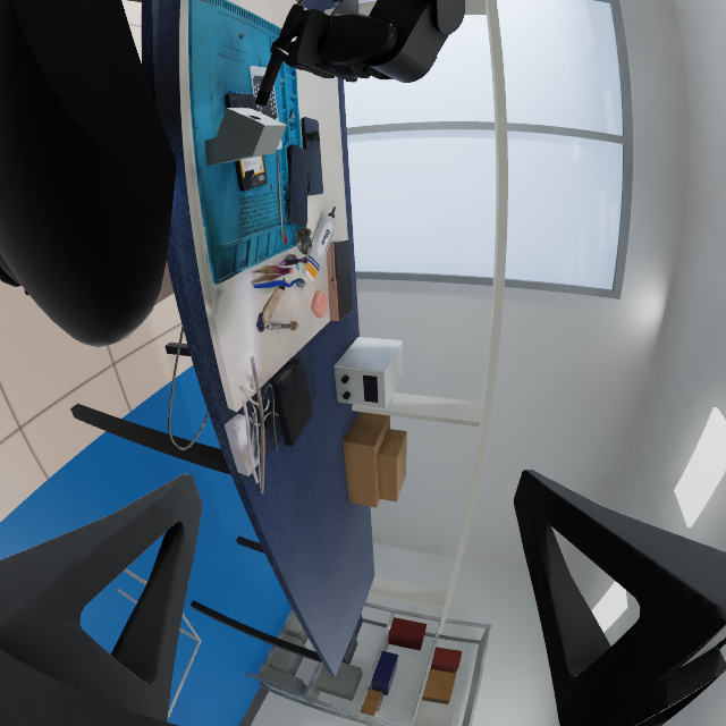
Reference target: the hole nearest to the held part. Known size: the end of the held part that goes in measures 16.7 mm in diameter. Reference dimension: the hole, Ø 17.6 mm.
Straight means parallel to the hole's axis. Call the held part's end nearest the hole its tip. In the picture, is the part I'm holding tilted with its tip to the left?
No

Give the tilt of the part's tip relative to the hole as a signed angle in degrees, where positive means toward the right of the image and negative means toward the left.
+4°

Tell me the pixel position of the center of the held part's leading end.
(260, 104)

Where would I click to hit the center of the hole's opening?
(255, 117)

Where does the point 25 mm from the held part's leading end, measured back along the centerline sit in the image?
(266, 87)

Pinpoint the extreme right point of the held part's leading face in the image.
(266, 106)

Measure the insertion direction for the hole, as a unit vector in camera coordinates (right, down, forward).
[-0.45, 0.64, 0.62]

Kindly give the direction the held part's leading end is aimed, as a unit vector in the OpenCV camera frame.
[-0.37, 0.72, 0.58]

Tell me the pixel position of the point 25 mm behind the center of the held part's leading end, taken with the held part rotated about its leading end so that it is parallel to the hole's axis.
(267, 88)

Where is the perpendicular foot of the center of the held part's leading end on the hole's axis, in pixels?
(260, 104)

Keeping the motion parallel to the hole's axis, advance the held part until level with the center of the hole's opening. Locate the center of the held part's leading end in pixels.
(255, 117)
